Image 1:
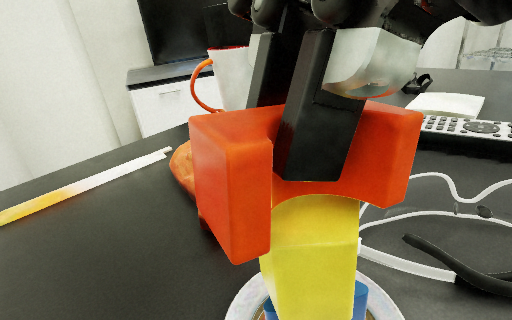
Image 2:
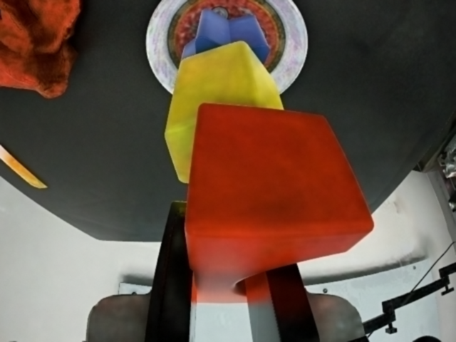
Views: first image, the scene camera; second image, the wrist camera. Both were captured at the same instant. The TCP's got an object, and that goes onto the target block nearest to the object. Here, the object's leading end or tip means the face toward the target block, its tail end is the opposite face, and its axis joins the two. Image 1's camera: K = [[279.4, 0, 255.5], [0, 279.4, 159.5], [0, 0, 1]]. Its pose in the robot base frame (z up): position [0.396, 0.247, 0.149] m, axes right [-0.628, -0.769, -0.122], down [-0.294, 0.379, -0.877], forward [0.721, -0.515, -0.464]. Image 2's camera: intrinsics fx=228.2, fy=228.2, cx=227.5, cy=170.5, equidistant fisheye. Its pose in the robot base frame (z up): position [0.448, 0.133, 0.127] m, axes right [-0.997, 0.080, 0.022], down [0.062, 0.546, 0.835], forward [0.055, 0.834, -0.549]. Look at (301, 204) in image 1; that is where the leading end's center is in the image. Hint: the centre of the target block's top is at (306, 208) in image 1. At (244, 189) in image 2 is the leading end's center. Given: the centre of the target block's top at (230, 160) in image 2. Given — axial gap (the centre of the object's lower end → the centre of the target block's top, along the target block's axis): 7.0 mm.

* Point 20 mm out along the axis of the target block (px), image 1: (304, 158)

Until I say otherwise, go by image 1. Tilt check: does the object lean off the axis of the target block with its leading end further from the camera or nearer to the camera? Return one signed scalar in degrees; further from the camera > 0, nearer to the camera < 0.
-5

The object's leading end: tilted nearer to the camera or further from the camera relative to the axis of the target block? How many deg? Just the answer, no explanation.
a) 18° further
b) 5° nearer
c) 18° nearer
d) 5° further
b
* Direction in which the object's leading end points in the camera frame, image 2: [-0.02, -0.75, 0.66]
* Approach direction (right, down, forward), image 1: [0.12, 0.88, 0.46]
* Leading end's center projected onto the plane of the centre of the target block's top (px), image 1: (302, 221)

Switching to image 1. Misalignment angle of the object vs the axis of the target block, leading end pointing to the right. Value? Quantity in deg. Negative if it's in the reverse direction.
-6

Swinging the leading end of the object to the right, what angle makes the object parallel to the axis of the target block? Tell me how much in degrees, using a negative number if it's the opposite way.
6
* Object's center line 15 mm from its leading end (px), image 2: (248, 233)
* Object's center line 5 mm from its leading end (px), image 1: (302, 191)
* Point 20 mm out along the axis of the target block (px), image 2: (232, 223)

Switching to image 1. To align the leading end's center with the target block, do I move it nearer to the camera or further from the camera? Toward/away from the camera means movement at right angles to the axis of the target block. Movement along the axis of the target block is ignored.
Further
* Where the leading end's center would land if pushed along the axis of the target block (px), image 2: (243, 170)
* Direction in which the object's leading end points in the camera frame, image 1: [0.00, 0.92, 0.40]
